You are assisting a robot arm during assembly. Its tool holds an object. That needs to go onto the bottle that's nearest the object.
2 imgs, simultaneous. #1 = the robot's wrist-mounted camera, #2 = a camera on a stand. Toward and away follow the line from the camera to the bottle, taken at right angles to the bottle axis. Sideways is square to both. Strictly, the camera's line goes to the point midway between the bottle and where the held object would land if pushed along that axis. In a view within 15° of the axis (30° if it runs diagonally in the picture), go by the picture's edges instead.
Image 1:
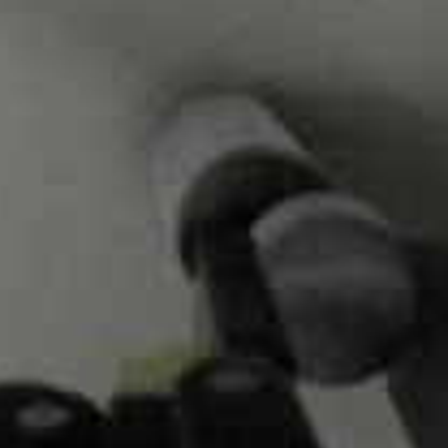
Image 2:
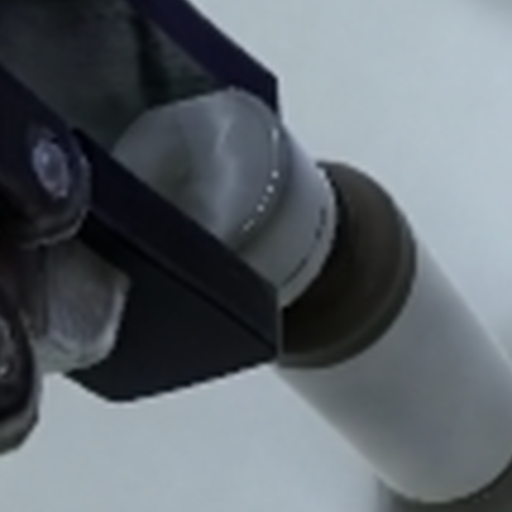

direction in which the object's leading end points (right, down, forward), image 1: [-0.06, -0.16, 0.99]
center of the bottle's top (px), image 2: (271,219)

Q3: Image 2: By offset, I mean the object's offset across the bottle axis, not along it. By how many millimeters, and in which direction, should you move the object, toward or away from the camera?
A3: 3.4 mm away from the camera

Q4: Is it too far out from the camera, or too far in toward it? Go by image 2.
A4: Too far in toward the camera, 3.4 mm.
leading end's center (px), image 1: (318,273)
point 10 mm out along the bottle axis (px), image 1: (286,277)
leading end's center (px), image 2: (243,232)
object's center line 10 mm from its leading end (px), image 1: (332,296)
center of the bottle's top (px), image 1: (274,255)
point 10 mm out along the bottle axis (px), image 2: (234,178)
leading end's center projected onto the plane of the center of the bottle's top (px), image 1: (308,259)
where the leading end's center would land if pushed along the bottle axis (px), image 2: (267,258)
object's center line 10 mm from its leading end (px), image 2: (204,189)

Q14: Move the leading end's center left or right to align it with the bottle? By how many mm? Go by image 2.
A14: 3.2 mm right

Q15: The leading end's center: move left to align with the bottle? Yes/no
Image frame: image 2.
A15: no
